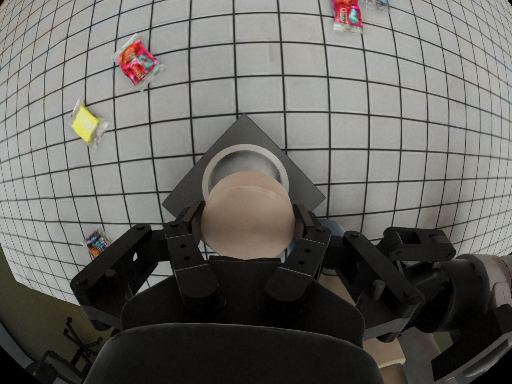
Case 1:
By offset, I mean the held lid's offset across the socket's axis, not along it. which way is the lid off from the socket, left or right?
right
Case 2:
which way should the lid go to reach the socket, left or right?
left
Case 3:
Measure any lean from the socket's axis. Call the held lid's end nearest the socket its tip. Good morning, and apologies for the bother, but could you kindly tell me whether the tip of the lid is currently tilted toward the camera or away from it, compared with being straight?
Toward
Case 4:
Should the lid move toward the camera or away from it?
toward
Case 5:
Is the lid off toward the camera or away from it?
away
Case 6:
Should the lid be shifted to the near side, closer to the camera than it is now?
Yes
